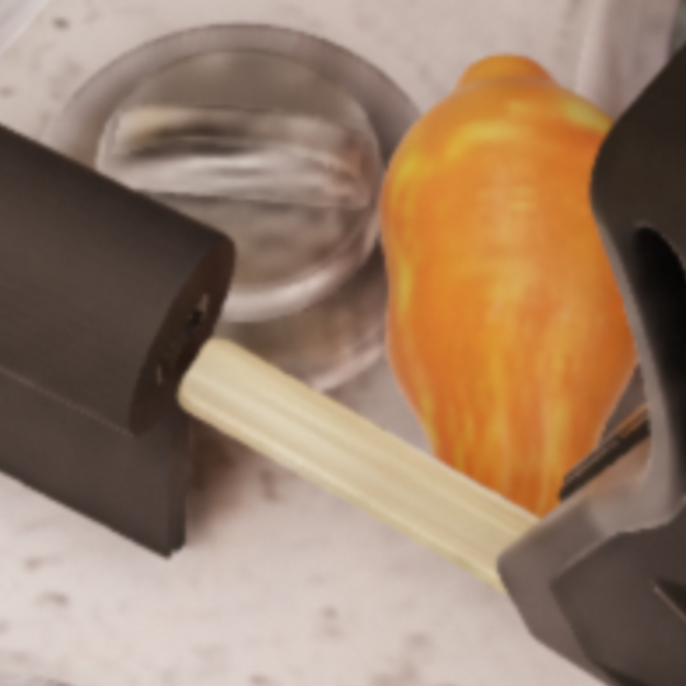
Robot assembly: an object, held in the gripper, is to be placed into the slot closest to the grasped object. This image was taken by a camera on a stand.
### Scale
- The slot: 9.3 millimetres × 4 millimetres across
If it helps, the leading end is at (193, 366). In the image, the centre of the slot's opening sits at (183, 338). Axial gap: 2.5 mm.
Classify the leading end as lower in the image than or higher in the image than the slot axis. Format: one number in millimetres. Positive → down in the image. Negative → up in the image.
2.1

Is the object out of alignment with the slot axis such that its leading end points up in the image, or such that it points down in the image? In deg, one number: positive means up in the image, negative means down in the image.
3

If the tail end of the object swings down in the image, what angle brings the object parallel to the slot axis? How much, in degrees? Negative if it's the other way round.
-3

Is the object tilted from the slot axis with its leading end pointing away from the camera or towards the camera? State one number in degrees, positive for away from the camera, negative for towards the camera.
-6

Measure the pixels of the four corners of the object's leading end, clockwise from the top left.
(214, 330), (211, 341), (172, 402), (175, 391)

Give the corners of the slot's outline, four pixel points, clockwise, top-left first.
(205, 294), (204, 313), (160, 382), (160, 364)

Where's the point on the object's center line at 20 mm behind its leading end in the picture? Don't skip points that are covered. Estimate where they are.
(362, 462)

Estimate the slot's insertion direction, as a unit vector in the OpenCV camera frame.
[-0.86, -0.46, 0.21]

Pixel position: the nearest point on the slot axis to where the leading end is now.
(203, 349)

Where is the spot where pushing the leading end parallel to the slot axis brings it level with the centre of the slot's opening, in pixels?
(172, 355)

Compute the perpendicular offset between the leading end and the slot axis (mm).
2.2

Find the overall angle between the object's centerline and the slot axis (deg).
7
